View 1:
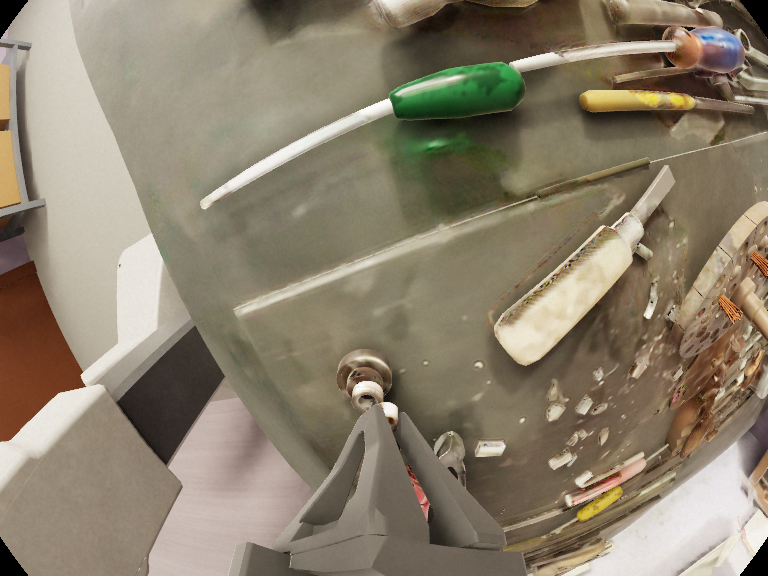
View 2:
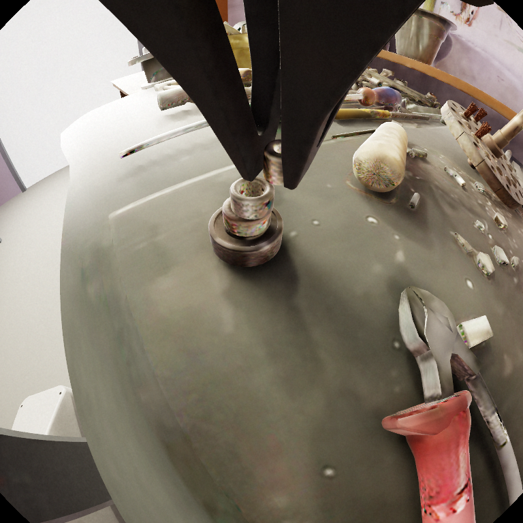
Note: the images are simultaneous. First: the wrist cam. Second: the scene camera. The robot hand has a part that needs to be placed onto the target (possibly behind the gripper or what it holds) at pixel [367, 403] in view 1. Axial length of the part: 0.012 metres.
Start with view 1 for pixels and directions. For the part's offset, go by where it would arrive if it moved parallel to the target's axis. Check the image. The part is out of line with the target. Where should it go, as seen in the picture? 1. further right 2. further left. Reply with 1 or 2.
2

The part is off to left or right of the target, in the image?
Right

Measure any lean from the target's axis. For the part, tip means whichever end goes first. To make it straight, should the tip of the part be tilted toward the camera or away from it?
The tip should be tilted 10.2° away from the camera.

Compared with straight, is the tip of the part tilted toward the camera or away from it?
The tip is tilted 10.2° toward the camera.
